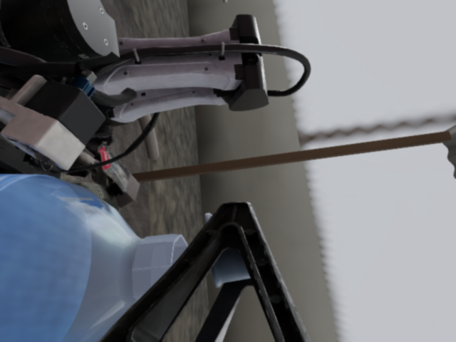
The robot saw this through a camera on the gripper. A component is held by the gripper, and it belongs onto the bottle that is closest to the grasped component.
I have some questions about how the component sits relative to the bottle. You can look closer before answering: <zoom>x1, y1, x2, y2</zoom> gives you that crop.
<zoom>130, 170, 270, 310</zoom>
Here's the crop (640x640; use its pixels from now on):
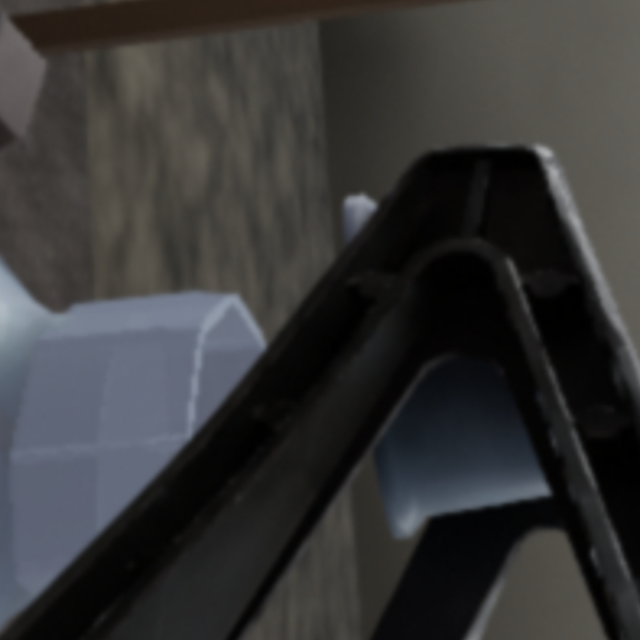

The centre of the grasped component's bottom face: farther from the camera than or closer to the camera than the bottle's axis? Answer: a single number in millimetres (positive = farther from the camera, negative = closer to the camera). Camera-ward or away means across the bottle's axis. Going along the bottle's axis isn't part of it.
+7.3

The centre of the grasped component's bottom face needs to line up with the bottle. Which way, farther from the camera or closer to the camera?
Closer

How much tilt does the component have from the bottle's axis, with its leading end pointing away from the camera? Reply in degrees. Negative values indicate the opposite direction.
-6

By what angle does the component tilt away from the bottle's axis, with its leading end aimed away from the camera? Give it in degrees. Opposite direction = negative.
-6

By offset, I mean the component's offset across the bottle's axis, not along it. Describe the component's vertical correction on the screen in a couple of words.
Move it down

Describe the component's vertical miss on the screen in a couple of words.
Too far up

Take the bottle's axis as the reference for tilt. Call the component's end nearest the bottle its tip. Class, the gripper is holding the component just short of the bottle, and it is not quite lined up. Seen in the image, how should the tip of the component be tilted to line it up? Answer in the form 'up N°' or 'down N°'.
up 4°

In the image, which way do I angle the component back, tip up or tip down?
Tip up

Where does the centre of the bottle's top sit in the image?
[239, 440]

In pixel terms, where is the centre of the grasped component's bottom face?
[371, 362]

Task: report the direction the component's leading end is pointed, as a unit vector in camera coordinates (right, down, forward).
[-0.99, 0.16, -0.03]

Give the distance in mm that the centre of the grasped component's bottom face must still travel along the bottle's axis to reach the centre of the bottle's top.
12.2 mm

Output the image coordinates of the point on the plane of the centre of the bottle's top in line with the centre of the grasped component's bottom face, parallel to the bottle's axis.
[257, 374]
